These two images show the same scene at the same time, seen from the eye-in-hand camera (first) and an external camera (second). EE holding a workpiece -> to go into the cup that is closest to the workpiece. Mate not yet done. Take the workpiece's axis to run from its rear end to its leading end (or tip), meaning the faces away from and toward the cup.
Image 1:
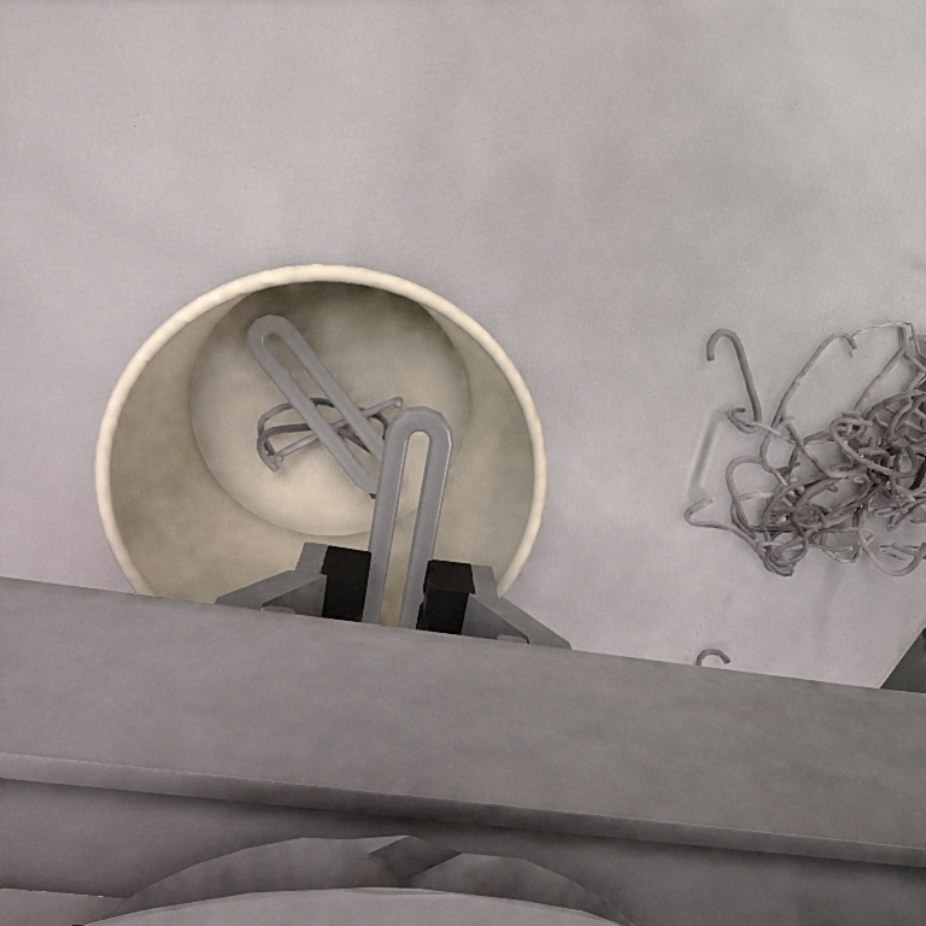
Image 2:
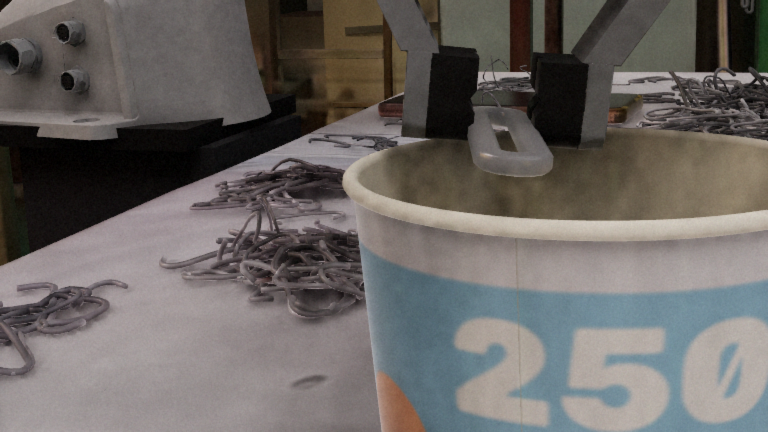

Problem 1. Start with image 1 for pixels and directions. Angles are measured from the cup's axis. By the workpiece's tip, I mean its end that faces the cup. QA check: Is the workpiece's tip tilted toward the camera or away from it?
The tip is tilted 2° away from the camera.
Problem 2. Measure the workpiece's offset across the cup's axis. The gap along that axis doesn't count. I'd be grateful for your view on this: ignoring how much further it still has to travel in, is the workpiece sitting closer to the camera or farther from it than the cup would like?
farther
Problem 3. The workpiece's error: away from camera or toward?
Away from the camera.
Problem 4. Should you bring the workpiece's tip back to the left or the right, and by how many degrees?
The left, 5°
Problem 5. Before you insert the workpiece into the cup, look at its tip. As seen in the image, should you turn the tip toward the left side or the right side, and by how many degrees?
The left side, 5 degrees
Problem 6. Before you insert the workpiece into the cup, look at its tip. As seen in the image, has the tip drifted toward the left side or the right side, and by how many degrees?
The right side, 5 degrees
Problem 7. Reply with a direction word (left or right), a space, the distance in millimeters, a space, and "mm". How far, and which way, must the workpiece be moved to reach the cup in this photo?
left 14 mm
